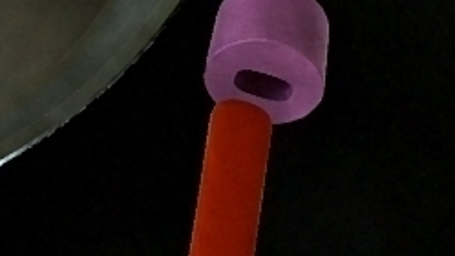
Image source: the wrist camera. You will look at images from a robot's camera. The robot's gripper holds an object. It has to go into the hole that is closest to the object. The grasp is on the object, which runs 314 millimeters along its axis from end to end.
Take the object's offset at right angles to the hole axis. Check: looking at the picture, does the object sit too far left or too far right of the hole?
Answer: Too far left
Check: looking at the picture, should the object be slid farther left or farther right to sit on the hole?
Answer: Farther right
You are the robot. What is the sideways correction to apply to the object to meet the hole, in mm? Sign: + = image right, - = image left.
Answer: +4.5 mm
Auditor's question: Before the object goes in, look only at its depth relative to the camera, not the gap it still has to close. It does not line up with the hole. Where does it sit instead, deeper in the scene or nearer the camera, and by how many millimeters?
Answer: Nearer the camera, 6.9 mm
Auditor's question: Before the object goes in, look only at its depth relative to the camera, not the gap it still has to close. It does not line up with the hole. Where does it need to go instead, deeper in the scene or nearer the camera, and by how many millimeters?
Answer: Deeper in the scene, 6.9 mm
